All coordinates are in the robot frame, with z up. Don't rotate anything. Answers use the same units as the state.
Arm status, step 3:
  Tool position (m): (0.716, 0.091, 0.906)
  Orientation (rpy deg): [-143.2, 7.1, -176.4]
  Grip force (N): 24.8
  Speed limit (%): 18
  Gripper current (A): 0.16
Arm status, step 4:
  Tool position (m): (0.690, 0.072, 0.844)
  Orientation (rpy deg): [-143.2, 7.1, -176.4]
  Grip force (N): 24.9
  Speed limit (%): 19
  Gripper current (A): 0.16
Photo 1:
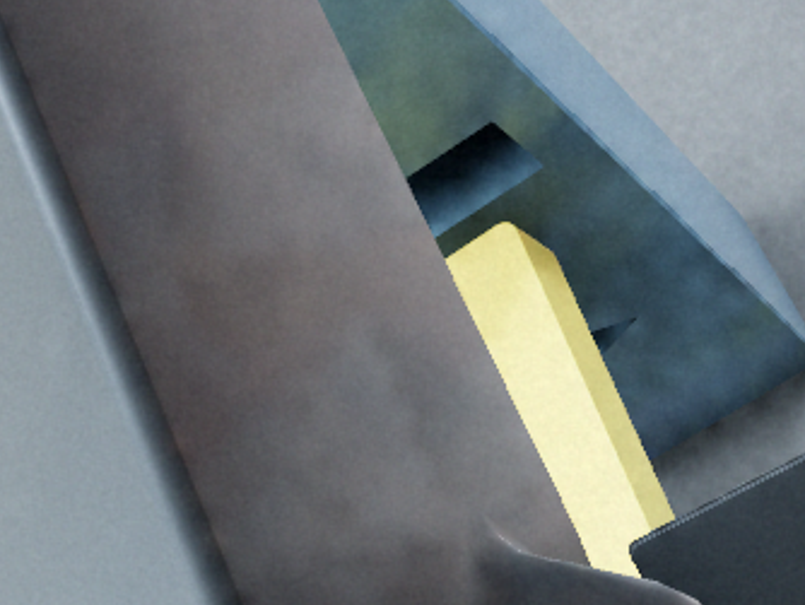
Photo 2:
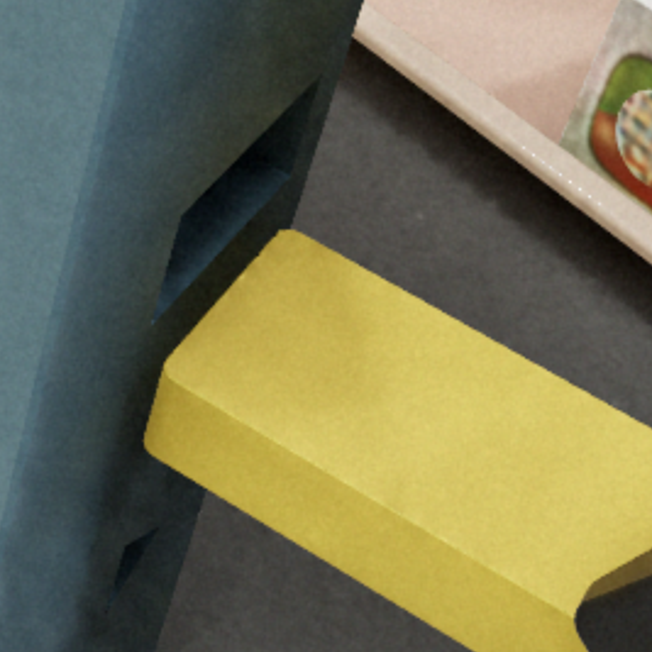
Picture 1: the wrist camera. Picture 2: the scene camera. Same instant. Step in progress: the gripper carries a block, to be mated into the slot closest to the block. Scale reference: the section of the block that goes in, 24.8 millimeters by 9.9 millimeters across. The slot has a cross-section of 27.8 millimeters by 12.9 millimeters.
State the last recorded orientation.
[-143.2, 7.1, -176.4]

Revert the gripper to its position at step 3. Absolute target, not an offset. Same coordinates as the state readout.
(0.716, 0.091, 0.906)
